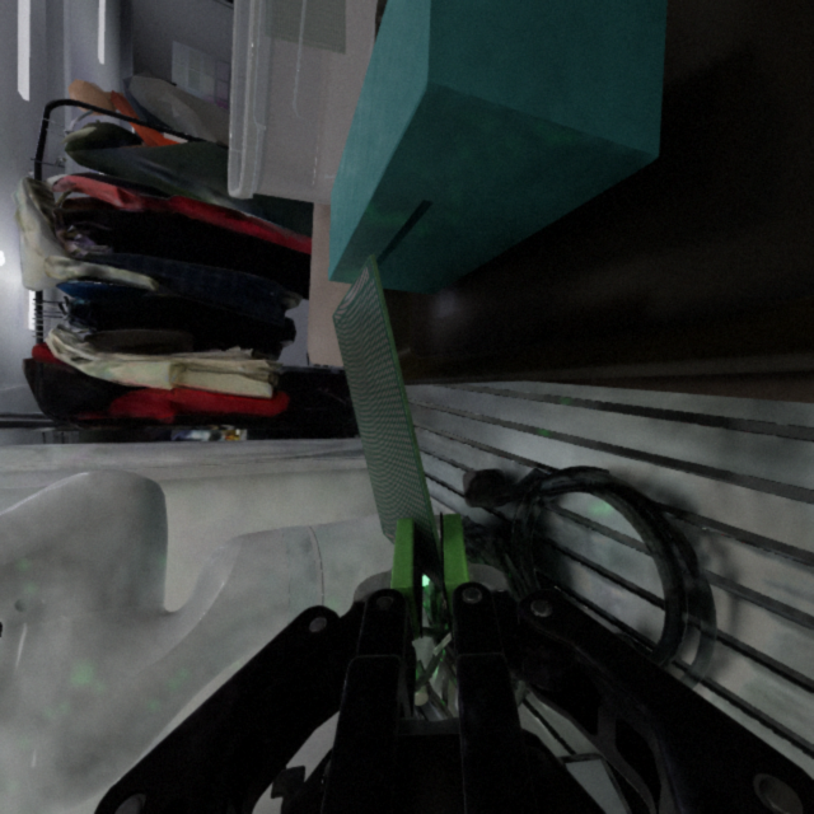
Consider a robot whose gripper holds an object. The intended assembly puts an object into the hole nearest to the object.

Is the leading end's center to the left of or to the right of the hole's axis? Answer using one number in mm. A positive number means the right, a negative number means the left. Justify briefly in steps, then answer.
Leading end at [348, 291], hole at [392, 245]
Gap along the axis ≈ 21.5 mm
Pushed straight in, it lands at [350, 241]
Its miss has a component of 42.6 px to the left
Scale that way ≈ 2.33 px/mm
Offset = 42.6 / 2.33 = 18.3 mm
Final answer: -18.3
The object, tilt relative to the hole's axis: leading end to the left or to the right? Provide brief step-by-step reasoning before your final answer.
Leading end at [348, 291]
50 mm back along its center line: [374, 404]
If it were straight, that would be at [344, 407]
The difference has a component of 30.0 px to the right
At about 2.31 px/mm, that's 30.0 / 2.31 = 13.0 mm
Its back end leans asin(13.0 / 50) = 15° that way, so its leading end points to the left
Final answer: Left
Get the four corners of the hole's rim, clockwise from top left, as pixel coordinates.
[423, 199], [434, 202], [373, 273], [366, 272]
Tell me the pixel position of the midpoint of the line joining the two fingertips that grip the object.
[431, 538]
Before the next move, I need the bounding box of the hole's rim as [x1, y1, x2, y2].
[366, 199, 434, 273]
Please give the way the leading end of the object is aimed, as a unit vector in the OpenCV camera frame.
[-0.22, -0.97, -0.05]
